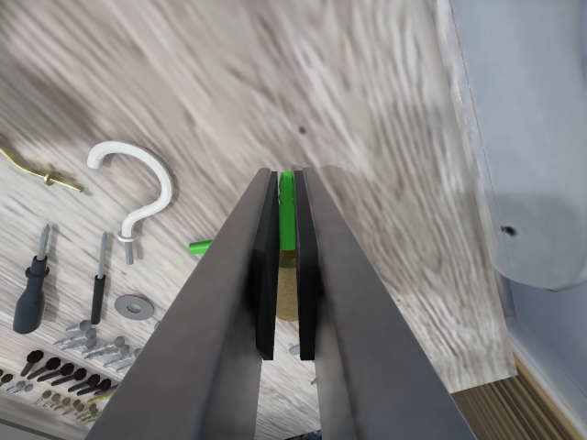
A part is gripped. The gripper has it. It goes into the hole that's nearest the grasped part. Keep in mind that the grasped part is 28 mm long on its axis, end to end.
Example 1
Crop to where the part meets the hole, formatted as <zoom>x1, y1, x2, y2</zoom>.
<zoom>230, 170, 360, 300</zoom>
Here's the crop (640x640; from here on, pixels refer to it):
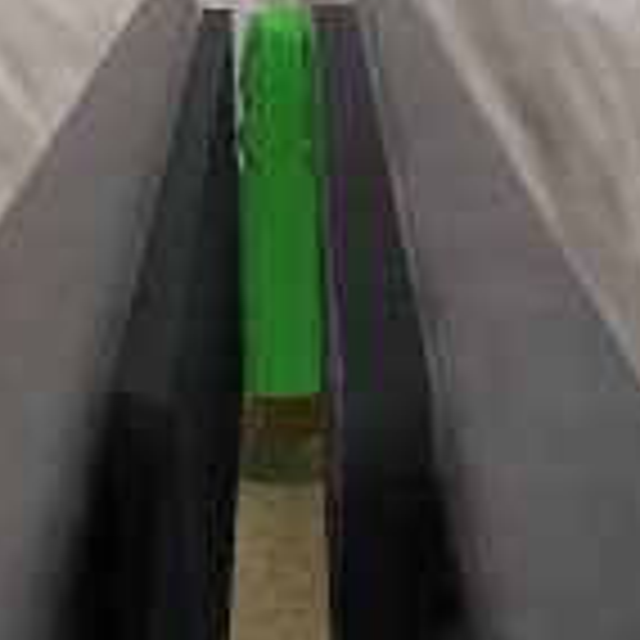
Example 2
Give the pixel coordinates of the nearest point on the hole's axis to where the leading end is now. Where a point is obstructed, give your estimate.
[288, 352]
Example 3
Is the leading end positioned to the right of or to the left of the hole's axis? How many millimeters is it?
Left, 0.2 mm
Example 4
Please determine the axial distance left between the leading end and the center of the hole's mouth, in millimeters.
6.0 mm
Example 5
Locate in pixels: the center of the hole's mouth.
[290, 411]
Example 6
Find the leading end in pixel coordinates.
[286, 385]
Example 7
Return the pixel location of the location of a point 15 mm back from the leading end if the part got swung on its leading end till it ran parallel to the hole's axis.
[280, 215]
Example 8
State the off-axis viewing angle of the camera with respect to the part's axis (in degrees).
74.4°
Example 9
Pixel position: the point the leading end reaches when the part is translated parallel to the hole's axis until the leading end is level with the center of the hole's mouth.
[288, 445]
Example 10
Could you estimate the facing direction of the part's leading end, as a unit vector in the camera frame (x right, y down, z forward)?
[0.02, 0.99, 0.16]
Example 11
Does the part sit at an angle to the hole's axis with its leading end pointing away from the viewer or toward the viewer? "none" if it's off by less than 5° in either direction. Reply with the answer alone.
Toward
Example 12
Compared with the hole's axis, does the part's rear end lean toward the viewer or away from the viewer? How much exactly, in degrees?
Away, 22.7°
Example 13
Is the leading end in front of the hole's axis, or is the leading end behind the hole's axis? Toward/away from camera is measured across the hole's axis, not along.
In front
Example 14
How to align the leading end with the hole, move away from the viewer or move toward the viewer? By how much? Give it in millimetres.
Away, 4.2 mm
